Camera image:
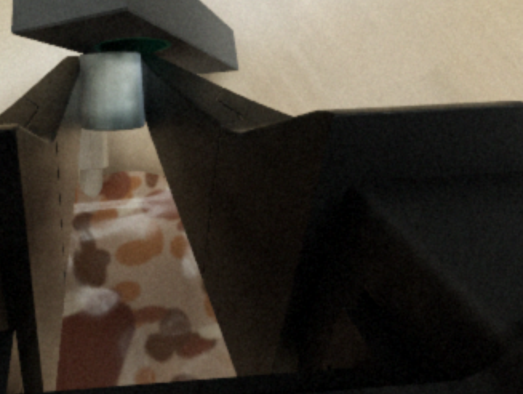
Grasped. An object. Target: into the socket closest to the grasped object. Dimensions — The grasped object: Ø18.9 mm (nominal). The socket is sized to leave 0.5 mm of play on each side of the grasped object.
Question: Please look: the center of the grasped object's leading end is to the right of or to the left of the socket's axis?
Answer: Left

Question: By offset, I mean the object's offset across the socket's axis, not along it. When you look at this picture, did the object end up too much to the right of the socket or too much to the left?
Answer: left

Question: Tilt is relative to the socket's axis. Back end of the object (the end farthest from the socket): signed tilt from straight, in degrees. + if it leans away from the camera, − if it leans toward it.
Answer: 6°

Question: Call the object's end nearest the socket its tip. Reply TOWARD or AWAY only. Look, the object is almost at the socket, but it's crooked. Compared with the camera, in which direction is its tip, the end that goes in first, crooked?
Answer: TOWARD

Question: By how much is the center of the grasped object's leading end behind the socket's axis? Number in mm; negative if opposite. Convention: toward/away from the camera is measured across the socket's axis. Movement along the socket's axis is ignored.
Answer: 4

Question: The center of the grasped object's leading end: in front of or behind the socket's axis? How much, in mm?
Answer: 4 mm behind
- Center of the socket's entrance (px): (132, 46)
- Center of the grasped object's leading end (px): (109, 54)
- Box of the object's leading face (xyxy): [78, 50, 140, 57]
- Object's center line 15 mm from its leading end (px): (111, 104)
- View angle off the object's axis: 84 deg
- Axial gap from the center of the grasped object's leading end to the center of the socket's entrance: 1 mm
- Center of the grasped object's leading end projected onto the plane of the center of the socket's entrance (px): (109, 50)
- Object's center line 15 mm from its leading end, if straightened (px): (110, 104)
